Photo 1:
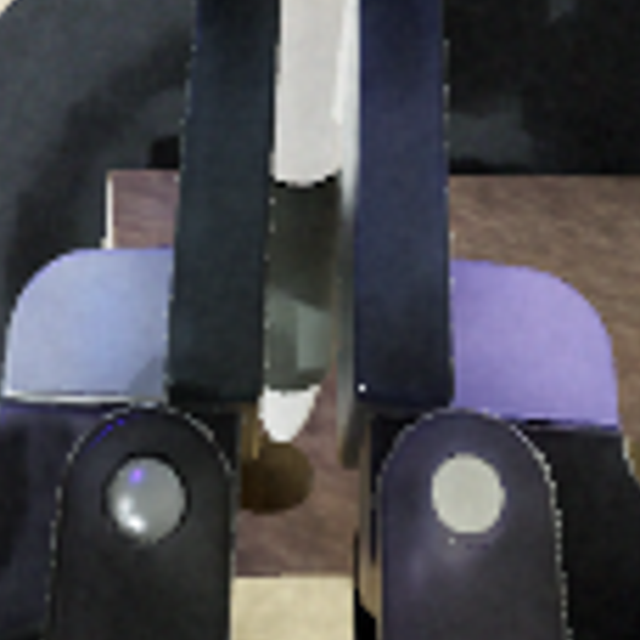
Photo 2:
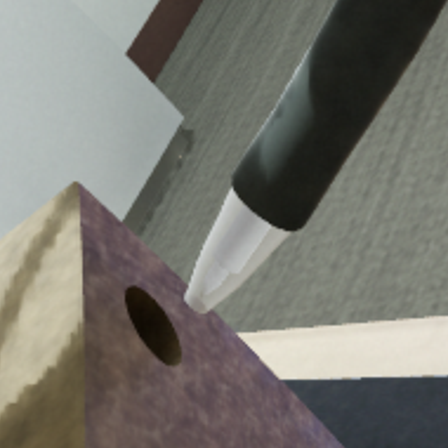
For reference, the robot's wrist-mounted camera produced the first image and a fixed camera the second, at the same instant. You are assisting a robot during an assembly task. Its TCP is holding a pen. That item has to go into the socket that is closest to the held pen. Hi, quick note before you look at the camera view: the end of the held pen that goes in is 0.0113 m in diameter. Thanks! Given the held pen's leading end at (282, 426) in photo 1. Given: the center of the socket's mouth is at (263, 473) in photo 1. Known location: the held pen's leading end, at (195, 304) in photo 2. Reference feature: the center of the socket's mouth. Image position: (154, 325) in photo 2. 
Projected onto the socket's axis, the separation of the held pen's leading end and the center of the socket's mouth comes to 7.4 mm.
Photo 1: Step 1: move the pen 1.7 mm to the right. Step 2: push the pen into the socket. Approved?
Not yet. That move goes the wrong way. Tilt the pen's back end 20 deg away from the viewer, pivoting on its leading end. Move the pen 1.7 mm to the left. Then push it straight in.
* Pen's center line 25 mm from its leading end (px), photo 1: (290, 313)
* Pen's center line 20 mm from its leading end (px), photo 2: (277, 185)
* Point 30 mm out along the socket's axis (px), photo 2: (330, 204)
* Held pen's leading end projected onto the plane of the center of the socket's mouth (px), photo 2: (153, 332)
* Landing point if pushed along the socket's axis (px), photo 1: (276, 474)

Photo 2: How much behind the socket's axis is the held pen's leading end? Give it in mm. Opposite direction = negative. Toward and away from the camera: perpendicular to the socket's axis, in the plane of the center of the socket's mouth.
-1.5

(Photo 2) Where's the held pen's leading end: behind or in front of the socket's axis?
In front

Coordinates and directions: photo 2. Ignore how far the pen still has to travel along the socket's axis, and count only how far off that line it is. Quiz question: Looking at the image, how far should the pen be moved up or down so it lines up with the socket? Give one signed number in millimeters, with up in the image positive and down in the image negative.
+0.7 mm

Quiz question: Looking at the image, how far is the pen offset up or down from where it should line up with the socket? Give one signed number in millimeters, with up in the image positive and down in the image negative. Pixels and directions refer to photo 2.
-0.7 mm
